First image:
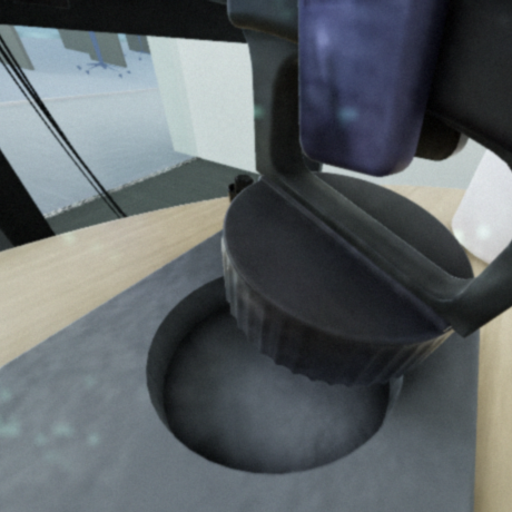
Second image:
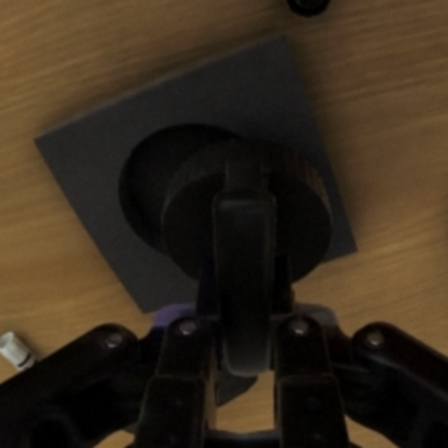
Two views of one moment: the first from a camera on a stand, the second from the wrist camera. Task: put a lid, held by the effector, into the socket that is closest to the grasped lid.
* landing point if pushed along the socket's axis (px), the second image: [246, 197]
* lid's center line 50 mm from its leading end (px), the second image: [245, 296]
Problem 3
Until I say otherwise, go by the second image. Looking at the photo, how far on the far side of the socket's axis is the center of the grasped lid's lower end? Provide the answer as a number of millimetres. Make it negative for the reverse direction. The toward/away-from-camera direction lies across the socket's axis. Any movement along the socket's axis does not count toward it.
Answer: -4
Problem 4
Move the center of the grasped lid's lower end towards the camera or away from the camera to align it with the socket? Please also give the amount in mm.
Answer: away, 4 mm
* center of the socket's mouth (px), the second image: [196, 199]
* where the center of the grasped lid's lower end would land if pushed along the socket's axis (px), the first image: [333, 305]
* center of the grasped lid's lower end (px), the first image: [337, 288]
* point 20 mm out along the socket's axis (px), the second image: [191, 223]
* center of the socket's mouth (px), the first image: [284, 339]
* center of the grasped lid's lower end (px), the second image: [246, 206]
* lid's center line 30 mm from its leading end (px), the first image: [367, 203]
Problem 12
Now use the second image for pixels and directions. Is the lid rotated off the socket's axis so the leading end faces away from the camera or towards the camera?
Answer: towards
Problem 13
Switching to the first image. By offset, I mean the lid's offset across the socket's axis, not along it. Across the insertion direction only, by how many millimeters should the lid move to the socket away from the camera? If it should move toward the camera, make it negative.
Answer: -18 mm
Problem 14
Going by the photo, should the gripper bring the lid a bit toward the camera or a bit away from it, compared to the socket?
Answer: A bit toward the camera, 18 mm.
